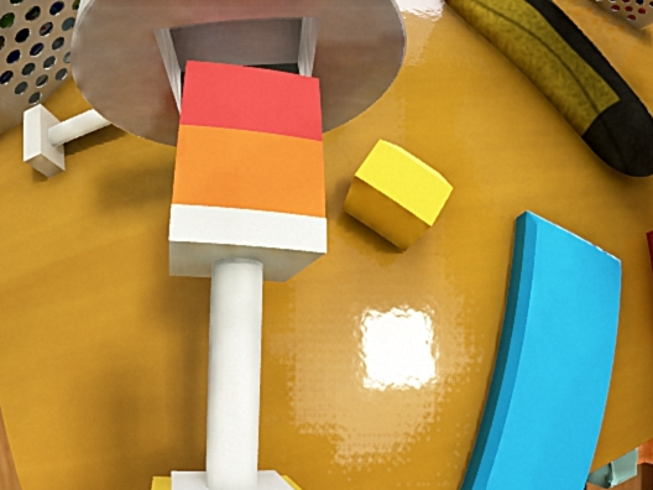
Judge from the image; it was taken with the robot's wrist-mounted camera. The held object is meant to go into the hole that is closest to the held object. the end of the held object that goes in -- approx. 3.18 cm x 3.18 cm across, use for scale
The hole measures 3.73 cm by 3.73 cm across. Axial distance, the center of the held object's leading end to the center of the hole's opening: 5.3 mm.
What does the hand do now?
Swing the held object's back end 6° right, pivoting on its leading end. Turn it 12° counterclockwise, as seen from its back end. Shift the held object 8.2 mm closer to the camera. Then slide it straight in.
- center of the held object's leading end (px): [242, 103]
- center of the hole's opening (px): [240, 70]
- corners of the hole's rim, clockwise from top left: [153, 30], [320, 17], [306, 107], [181, 117]
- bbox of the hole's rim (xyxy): [153, 17, 320, 117]
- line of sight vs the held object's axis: 54°
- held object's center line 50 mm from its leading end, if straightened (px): [258, 279]
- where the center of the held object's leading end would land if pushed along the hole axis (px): [241, 89]
